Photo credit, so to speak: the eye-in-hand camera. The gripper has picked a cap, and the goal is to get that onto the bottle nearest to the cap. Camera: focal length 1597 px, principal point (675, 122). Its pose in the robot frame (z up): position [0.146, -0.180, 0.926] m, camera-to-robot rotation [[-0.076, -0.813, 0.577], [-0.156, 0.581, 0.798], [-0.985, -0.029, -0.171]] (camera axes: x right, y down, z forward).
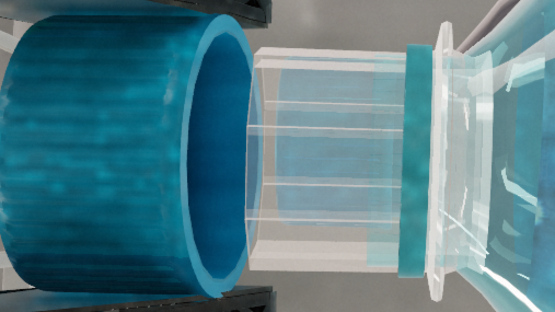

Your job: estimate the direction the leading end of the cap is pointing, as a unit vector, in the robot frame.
[-0.09, -0.15, -0.99]
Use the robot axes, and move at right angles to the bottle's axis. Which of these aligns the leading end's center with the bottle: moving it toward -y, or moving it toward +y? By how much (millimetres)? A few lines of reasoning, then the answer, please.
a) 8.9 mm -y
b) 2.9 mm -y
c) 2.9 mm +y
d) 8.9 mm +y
Move toward the bottom of the picture ≈ 0.0 mm, along [-0.83, 0.56, 0.00]
Move further from the camera ≈ 3.5 mm, along [0.56, 0.83, 0.00]
y: 0.0 × 0.56 + 3.5 × 0.83 = 2.9 mm
Answer: c
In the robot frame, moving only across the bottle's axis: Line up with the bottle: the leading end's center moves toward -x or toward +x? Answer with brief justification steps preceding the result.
Move toward the bottom of the picture ≈ 0.0 mm, along [-0.83, 0.56, 0.00]
Move further from the camera ≈ 3.5 mm, along [0.56, 0.83, 0.00]
x: 0.0 × -0.83 + 3.5 × 0.56 = 2.0 mm
Answer: +x
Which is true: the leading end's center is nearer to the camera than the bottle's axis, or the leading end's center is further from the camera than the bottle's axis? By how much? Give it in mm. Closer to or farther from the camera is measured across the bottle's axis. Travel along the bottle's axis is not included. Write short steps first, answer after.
Leading end at (226, 156), bottle at (255, 156)
Gap along the axis ≈ 2.8 mm
Pushed straight on, it lands at (252, 156)
Its miss has a component of 2.8 px nearer to the camera
Scale that way ≈ 0.78 px/mm
Offset = 2.8 / 0.78 = 3.6 mm
Answer: 3.6 mm nearer
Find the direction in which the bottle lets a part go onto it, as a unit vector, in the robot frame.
[0.00, 0.00, -1.00]
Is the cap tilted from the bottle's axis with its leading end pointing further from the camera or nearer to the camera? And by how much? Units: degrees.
10° nearer
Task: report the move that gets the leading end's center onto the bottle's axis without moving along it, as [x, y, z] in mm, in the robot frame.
[2.0, 2.9, 0.0]
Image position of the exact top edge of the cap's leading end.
(229, 13)
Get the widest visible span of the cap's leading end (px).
284
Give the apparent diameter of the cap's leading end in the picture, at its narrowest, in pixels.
80
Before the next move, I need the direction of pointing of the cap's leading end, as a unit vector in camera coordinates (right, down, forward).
[1.00, 0.01, 0.00]
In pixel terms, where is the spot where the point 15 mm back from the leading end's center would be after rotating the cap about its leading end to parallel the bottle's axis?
(85, 152)
